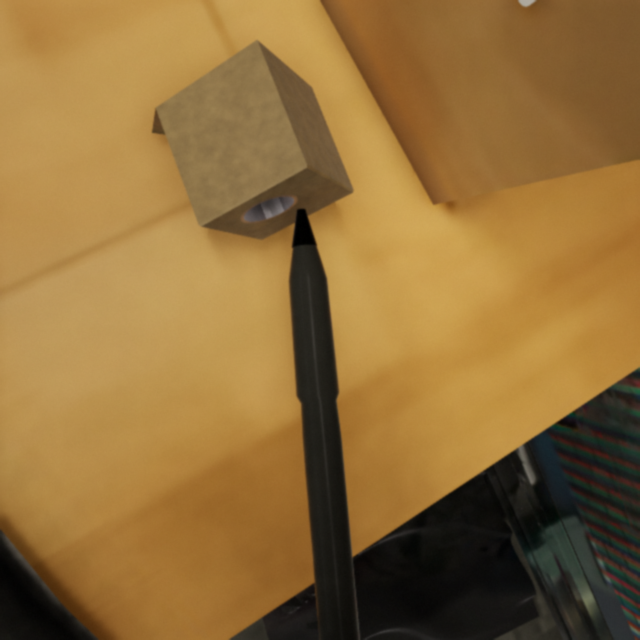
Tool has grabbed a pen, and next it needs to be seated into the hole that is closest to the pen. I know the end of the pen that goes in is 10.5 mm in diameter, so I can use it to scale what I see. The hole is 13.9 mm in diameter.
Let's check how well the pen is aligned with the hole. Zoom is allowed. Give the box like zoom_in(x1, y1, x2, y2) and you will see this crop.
zoom_in(140, 90, 390, 340)
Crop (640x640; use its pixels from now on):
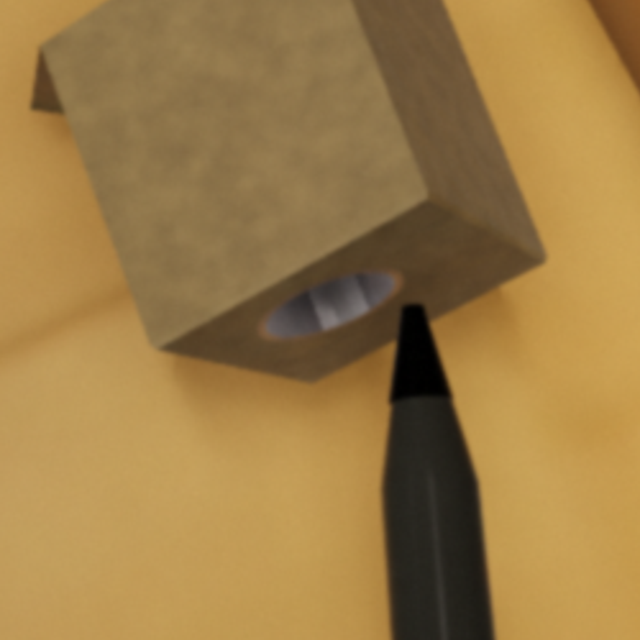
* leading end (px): (412,306)
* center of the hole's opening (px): (330,305)
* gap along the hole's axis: 3.1 mm
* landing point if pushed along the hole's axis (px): (401,278)
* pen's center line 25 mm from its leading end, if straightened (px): (502,534)
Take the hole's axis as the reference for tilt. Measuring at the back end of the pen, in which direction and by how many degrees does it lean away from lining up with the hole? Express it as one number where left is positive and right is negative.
+16°
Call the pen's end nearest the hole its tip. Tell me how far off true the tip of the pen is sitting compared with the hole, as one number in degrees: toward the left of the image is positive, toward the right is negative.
-16°
